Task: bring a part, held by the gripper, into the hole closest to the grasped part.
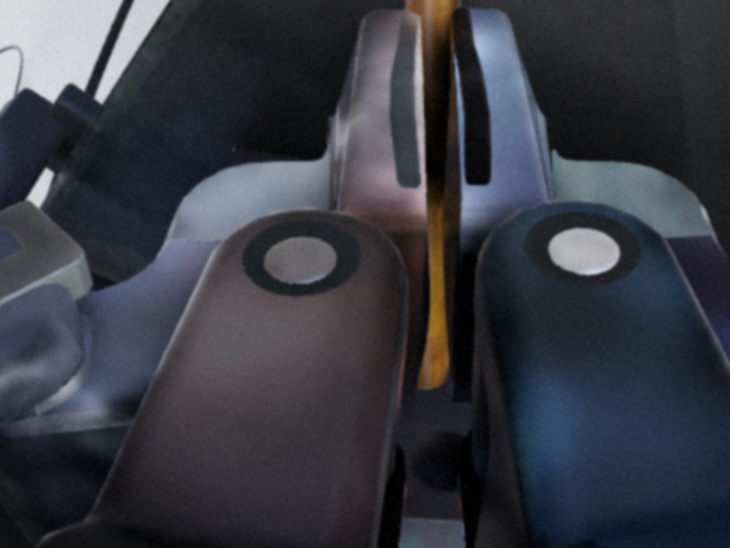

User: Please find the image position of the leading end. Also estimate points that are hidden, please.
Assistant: [425, 378]
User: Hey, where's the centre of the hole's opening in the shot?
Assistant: [445, 460]
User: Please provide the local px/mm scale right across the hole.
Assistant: 7.1
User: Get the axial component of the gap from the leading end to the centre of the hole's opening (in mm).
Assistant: 9
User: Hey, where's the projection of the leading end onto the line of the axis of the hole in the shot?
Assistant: [456, 429]
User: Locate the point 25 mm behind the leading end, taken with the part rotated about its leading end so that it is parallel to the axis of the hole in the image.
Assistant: [456, 260]
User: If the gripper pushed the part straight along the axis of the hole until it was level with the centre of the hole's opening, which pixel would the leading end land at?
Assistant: [416, 412]
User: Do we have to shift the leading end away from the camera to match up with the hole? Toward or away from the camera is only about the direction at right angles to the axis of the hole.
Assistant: no
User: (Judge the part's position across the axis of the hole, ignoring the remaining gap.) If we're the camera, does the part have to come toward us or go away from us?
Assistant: toward us
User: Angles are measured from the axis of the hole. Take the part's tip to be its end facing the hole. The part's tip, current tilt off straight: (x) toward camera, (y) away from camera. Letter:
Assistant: x
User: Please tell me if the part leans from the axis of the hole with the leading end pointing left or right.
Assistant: right
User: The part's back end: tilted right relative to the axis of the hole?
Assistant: no
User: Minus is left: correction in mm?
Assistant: 6 mm
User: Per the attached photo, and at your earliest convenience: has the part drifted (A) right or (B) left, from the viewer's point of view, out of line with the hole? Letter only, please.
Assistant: B
